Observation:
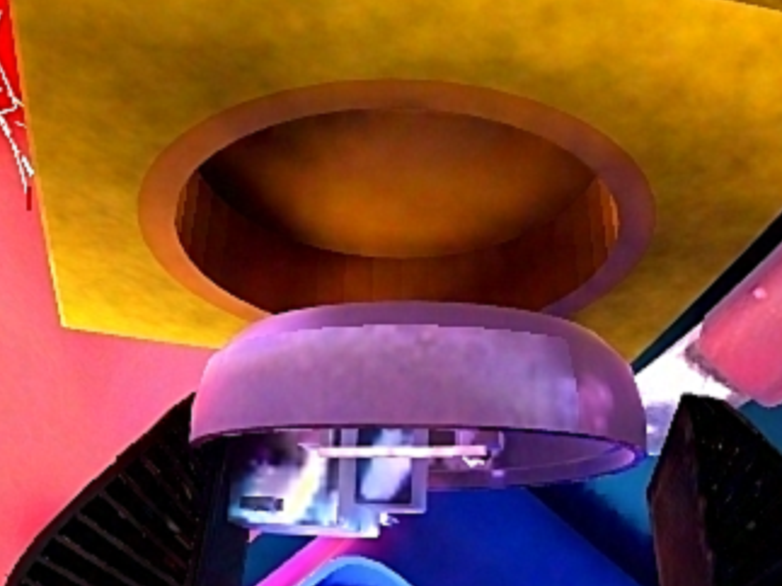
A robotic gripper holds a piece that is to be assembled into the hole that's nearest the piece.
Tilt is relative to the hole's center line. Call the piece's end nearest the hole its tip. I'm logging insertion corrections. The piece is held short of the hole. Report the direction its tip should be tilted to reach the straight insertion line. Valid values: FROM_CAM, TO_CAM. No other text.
FROM_CAM
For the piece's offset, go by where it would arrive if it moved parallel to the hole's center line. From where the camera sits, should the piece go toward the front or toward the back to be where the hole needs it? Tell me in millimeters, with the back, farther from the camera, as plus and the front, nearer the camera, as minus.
-7.2 mm
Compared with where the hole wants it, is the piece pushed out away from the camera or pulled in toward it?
Pushed out
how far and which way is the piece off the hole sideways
3.8 mm right
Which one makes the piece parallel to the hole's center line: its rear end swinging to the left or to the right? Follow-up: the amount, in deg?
1° right
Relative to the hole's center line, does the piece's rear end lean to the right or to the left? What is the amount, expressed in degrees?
1° left
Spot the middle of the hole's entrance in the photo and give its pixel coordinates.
(395, 243)
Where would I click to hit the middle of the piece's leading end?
(420, 355)
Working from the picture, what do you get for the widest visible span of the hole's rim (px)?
443
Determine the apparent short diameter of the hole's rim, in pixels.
226
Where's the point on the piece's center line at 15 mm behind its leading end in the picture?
(418, 456)
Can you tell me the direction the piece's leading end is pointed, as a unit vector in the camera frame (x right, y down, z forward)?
[0.04, -0.88, 0.47]
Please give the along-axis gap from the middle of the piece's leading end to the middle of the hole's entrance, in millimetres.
14.7
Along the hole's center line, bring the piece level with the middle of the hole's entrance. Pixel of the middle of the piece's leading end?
(420, 267)
